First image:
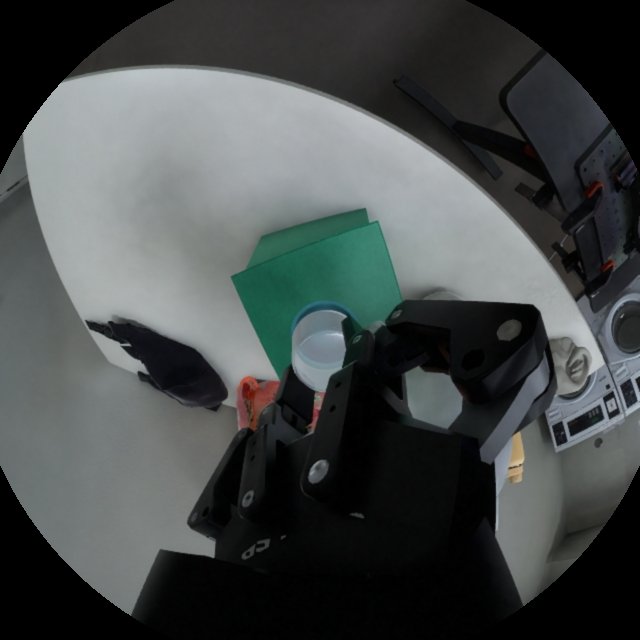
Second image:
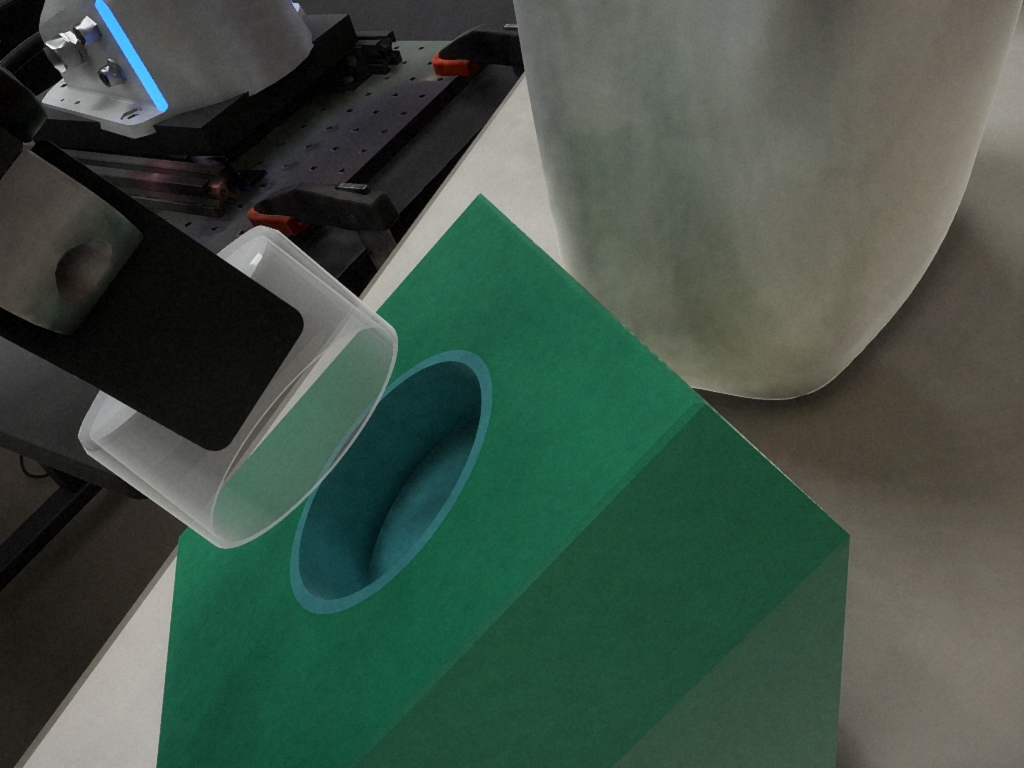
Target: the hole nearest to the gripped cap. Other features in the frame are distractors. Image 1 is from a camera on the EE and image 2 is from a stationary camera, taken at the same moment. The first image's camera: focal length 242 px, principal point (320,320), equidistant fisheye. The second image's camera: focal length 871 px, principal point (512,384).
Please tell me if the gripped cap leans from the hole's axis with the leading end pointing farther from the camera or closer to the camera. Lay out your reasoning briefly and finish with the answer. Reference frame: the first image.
Leading end at (326,342)
20 mm back along its center line: (328,357)
If it were straight, that would be at (325,356)
The difference has a component of 1.3 px farther from the camera
At about 1.49 px/mm, that's 1.3 / 1.49 = 0.9 mm
Its tail end leans asin(0.9 / 20) = 3° that way, so its leading end points closer to the camera
So: Closer

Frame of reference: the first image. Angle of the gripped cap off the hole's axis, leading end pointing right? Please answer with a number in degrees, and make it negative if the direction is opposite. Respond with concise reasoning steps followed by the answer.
Leading end at (326,342)
20 mm back along its center line: (328,357)
If it were straight, that would be at (325,356)
The difference has a component of 2.3 px right
At about 1.7 px/mm, that's 2.3 / 1.7 = 1.4 mm
Its tail end leans asin(1.4 / 20) = 4° that way, so its leading end points left
So: -4

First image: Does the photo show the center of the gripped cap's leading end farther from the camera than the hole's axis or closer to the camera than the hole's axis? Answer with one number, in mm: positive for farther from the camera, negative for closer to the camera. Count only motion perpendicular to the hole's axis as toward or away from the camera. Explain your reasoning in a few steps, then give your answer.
The first image: leading end at (326,342), hole at (325,335)
The second image: leading end at (302,430), hole at (385,473)
Let g be the gap along the axis, d the offset away from the first image's camera, and s the offset to the right in the first image
s ≈ 0.1 mm
In the first image it looks 4.7 mm out along the axis: 0.39 g + 0.92 d = 4.7
In the second image it looks 15.6 mm out along the axis: 0.9 g - 0.28 d + 0.33 s = 15.6
Solving: g = 16.7 mm, d = -2.0 mm
So: -2.0
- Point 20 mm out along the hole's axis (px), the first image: (325,347)
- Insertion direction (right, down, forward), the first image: [0.03, -0.33, 0.94]
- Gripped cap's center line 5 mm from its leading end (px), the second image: (278,412)
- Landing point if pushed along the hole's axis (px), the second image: (378,478)
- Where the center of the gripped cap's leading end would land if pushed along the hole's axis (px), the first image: (326,332)
